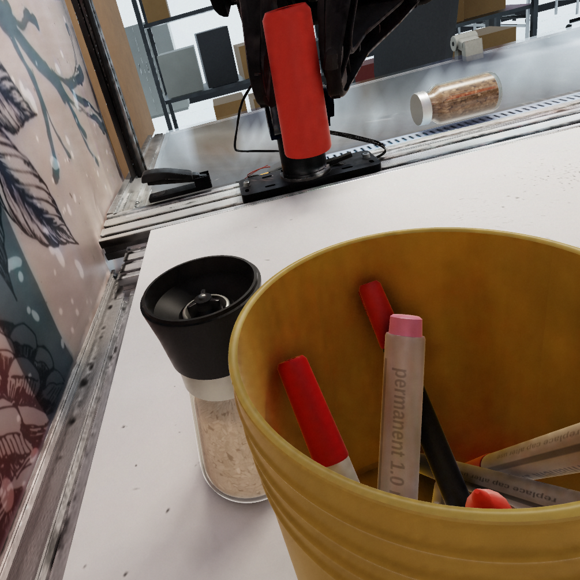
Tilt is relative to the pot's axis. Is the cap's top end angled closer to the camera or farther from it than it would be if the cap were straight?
It's angled closer to the camera.

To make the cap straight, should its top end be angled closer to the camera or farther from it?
It should be angled farther from the camera.

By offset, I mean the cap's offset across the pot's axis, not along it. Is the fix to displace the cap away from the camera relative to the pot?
No

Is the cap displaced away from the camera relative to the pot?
Yes

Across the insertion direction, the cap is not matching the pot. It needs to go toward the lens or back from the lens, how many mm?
Toward the lens, 15 mm.

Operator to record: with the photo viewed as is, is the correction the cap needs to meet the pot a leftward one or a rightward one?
Rightward
